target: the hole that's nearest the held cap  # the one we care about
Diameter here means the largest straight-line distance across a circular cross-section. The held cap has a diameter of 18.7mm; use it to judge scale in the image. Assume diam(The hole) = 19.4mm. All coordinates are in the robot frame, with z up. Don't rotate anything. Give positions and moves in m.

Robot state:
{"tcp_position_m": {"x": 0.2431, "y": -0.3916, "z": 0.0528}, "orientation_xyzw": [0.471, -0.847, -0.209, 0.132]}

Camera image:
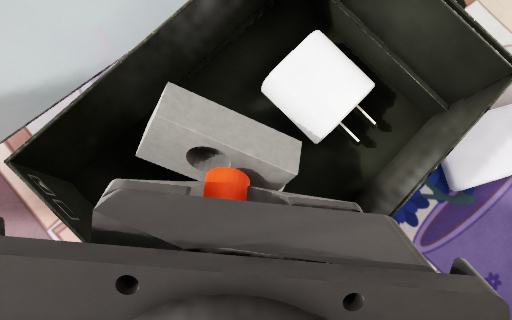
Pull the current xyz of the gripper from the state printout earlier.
{"x": 0.2431, "y": -0.3916, "z": 0.0528}
